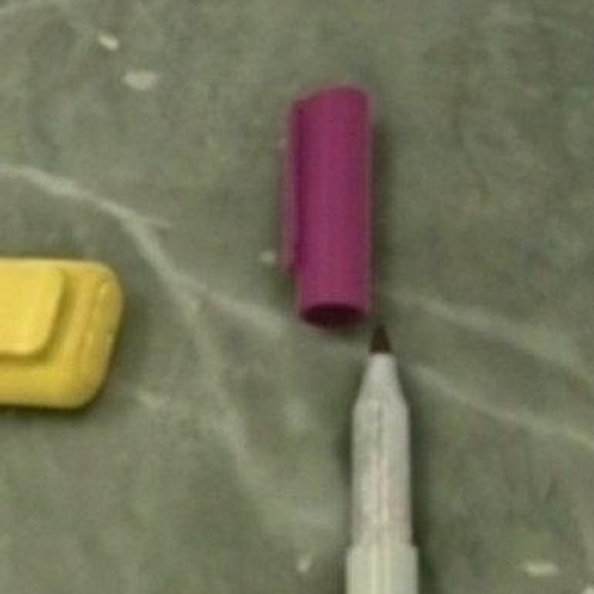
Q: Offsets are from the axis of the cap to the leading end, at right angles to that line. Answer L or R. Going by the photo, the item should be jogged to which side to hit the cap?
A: L
